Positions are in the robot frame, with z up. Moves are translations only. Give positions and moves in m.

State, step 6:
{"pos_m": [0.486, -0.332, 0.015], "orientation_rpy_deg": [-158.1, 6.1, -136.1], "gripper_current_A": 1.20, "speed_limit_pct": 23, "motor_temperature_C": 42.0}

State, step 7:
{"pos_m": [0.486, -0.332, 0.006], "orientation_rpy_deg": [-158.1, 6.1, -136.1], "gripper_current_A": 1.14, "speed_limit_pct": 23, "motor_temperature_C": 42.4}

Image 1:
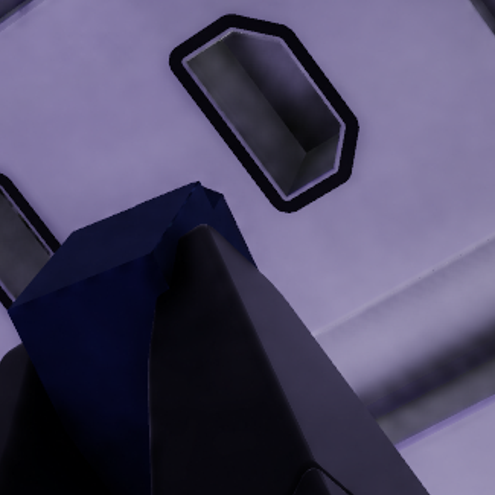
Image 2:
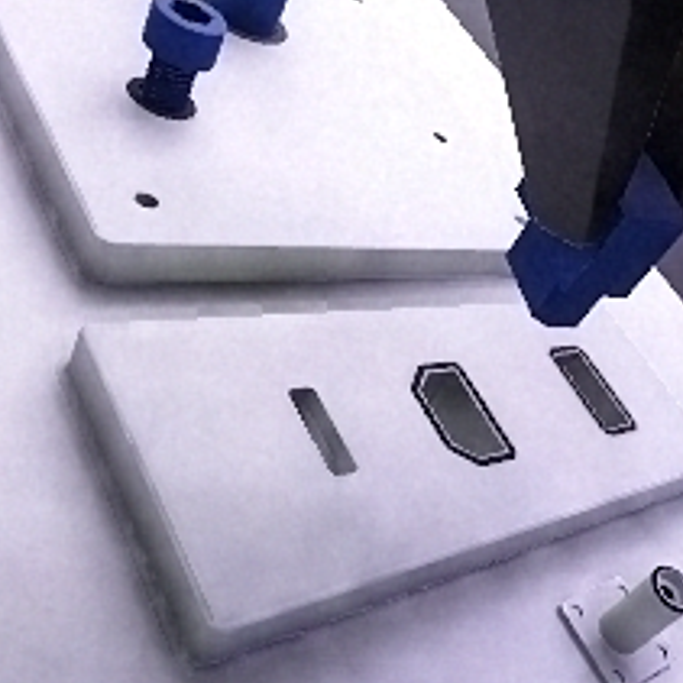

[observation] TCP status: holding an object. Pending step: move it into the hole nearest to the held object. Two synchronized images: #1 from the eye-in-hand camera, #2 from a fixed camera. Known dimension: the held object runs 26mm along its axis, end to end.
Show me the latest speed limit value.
23%
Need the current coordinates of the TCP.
[0.486, -0.332, 0.006]
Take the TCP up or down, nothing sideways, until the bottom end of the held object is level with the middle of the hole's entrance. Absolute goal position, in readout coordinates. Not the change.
[0.486, -0.332, -0.021]
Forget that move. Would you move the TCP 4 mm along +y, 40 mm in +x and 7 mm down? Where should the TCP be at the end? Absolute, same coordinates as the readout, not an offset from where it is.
[0.526, -0.328, -0.001]
